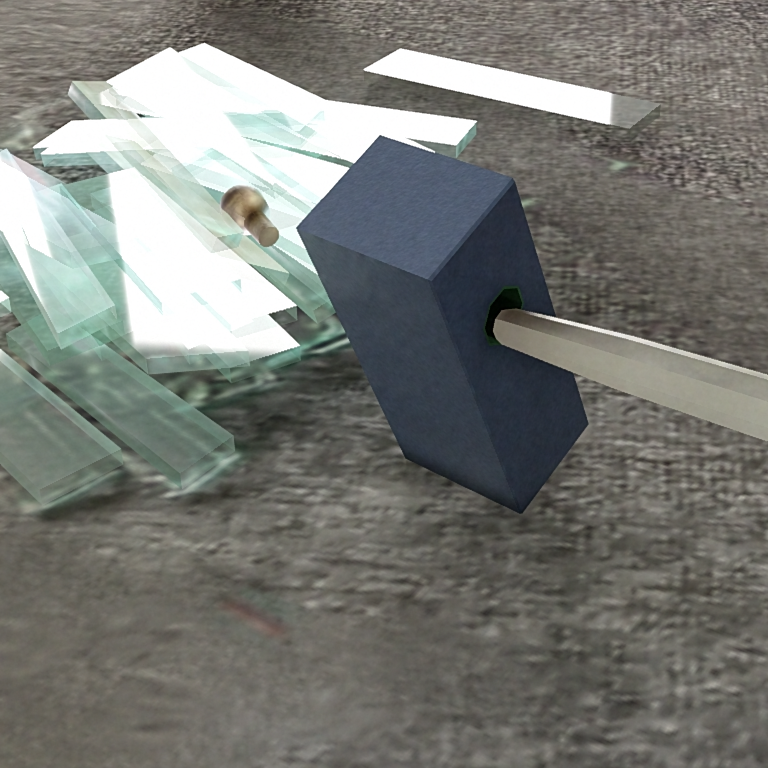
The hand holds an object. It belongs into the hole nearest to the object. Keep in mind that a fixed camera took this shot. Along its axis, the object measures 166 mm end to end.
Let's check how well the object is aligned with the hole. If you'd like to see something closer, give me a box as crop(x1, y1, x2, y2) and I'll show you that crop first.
crop(460, 230, 640, 410)
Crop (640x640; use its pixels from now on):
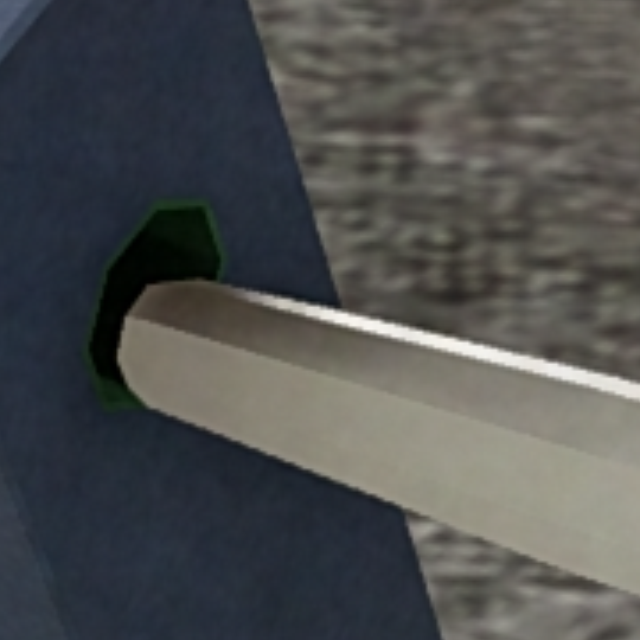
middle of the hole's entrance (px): [155, 304]
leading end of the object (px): [149, 334]
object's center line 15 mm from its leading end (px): [383, 407]
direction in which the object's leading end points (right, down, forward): [-0.77, -0.28, 0.57]
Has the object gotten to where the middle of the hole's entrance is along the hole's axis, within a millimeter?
yes
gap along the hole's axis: 0.8 mm
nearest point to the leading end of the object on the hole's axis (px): [167, 309]
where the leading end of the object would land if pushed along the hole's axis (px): [138, 330]
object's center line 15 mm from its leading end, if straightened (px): [377, 425]
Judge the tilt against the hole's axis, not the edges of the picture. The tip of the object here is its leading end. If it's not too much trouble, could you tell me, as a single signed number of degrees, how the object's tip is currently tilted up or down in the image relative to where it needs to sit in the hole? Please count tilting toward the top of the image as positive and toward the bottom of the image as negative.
-3.8°
